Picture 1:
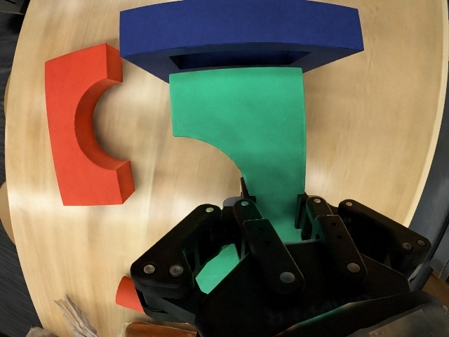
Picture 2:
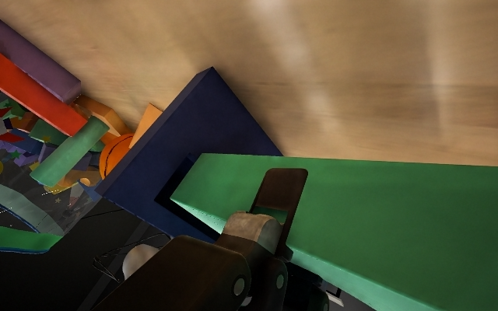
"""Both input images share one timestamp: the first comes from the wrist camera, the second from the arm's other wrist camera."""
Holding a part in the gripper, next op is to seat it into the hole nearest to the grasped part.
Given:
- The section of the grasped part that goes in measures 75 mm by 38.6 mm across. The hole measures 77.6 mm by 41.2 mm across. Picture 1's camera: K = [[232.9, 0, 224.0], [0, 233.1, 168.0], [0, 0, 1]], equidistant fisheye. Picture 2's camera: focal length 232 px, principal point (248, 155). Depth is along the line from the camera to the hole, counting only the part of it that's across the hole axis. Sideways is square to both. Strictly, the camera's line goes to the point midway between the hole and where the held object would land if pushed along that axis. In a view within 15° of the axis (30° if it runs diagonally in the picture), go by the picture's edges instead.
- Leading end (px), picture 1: (234, 72)
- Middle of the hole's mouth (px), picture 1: (238, 58)
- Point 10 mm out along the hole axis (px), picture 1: (240, 74)
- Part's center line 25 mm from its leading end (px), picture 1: (236, 111)
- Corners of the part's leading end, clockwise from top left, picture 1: (168, 72), (302, 66), (283, 75), (178, 81)
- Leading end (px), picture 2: (220, 202)
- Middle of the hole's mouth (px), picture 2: (209, 203)
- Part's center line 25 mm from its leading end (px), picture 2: (241, 208)
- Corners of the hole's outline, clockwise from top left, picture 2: (189, 151), (249, 205), (226, 248), (153, 200)
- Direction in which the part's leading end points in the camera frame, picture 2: [-0.67, -0.02, 0.74]
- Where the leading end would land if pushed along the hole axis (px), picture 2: (214, 200)
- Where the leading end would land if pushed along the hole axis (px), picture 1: (233, 60)
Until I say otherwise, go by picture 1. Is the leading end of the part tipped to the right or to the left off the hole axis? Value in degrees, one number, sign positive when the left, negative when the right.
0
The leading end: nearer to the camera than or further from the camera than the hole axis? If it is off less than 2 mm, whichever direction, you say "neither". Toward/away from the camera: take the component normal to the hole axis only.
Further
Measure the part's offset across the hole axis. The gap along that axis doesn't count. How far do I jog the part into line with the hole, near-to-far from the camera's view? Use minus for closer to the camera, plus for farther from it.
-4.0 mm
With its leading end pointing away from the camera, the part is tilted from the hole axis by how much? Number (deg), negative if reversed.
0
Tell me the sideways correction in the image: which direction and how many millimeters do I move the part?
Right, 3.4 mm
